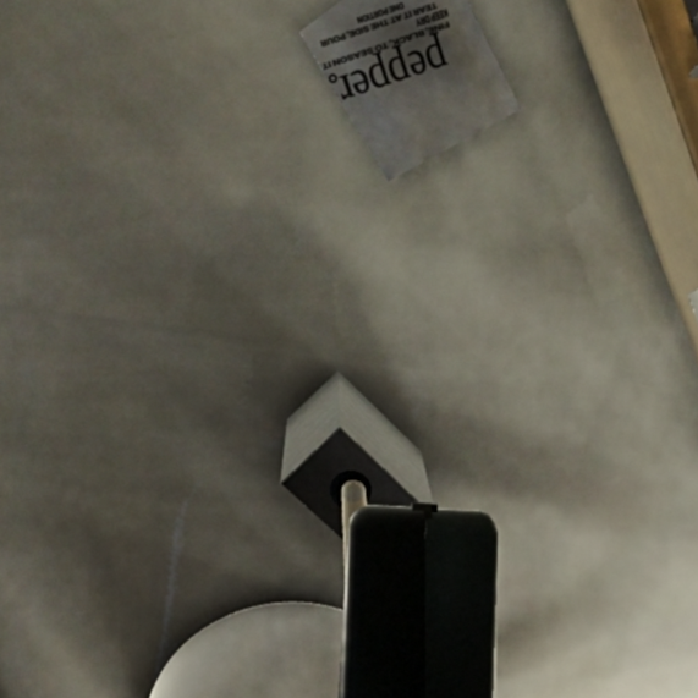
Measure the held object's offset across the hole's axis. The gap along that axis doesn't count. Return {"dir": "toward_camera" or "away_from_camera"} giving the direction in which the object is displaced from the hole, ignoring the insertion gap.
{"dir": "toward_camera"}
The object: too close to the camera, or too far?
Too close
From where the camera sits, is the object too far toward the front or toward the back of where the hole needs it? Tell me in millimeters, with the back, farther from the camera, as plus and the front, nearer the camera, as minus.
-1.9 mm
